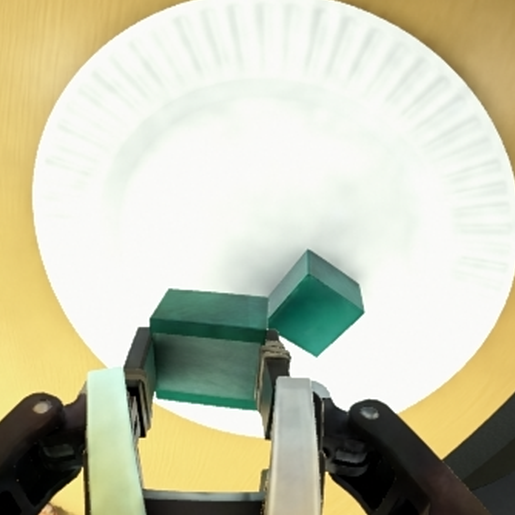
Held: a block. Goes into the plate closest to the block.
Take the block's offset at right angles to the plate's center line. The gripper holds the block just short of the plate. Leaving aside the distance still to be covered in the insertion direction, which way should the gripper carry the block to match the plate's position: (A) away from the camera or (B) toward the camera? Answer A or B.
B
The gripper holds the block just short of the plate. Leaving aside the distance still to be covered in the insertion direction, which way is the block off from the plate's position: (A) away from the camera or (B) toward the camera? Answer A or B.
A
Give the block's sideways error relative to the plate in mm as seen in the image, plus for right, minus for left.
-9 mm
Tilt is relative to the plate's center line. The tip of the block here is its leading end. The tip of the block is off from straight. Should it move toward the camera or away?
toward
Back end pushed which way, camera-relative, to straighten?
Away from the camera.
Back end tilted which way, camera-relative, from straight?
Toward the camera.
